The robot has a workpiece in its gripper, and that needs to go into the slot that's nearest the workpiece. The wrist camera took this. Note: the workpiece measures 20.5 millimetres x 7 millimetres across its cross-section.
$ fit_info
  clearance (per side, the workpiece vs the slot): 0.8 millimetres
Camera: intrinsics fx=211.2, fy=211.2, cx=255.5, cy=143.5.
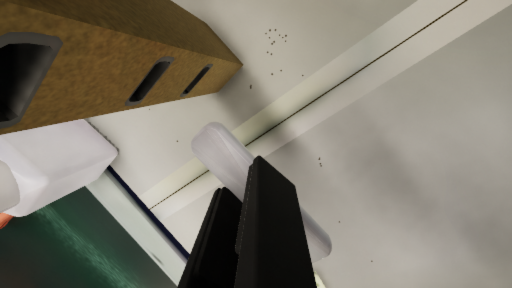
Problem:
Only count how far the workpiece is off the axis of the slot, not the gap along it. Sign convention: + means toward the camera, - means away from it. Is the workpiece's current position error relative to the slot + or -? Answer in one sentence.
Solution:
The error is -.
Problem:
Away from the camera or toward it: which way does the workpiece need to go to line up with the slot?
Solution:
toward
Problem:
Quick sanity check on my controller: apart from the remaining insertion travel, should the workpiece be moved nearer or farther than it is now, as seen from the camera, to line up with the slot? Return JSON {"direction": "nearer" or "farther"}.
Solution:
{"direction": "nearer"}
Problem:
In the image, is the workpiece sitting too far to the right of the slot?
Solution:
Yes
